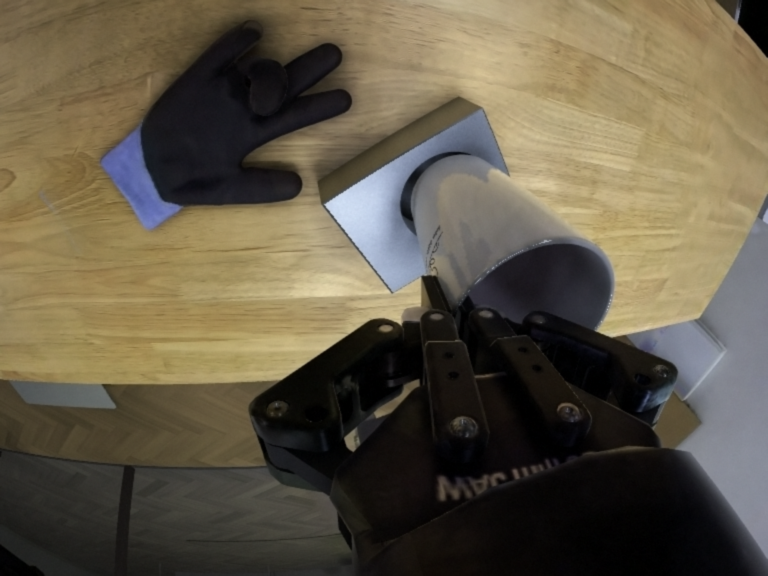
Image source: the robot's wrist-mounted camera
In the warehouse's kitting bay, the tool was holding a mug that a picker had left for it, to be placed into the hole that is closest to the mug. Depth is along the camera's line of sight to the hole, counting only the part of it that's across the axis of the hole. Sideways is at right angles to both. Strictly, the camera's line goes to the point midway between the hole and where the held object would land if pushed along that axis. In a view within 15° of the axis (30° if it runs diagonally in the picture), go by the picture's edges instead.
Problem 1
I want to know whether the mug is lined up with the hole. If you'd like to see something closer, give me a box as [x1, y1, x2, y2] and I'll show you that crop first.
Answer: [350, 120, 590, 360]
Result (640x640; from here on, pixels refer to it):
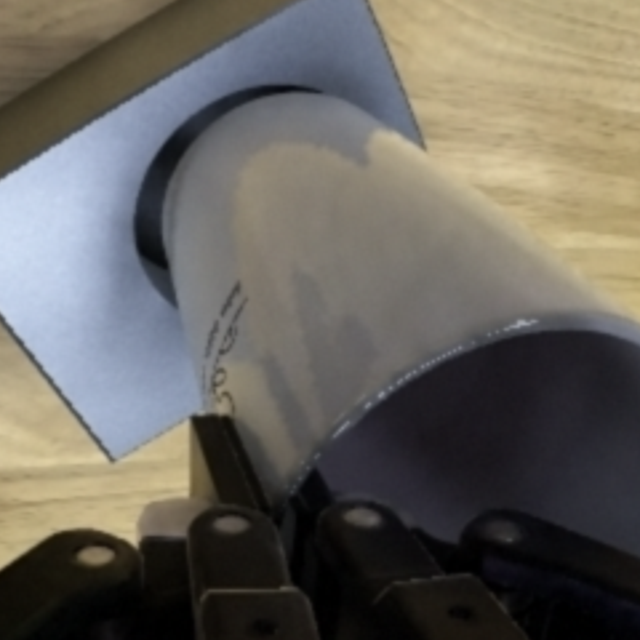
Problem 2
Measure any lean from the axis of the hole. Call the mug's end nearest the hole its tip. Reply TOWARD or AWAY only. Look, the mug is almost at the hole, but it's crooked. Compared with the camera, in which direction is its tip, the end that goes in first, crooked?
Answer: AWAY
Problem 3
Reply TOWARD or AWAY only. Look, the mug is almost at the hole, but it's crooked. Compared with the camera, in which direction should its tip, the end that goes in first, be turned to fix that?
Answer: TOWARD
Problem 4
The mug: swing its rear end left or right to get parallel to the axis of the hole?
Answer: right
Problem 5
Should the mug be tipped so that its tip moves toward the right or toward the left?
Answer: Its tip should move toward the left.
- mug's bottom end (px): (287, 212)
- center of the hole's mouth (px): (264, 211)
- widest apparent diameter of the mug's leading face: 252 px
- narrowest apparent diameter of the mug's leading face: 221 px
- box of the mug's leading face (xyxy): [162, 91, 405, 322]
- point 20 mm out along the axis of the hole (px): (292, 245)
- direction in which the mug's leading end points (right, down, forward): [-0.12, -0.60, 0.79]
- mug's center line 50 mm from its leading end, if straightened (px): (370, 309)
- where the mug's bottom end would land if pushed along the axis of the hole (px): (277, 201)
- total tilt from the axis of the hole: 6°
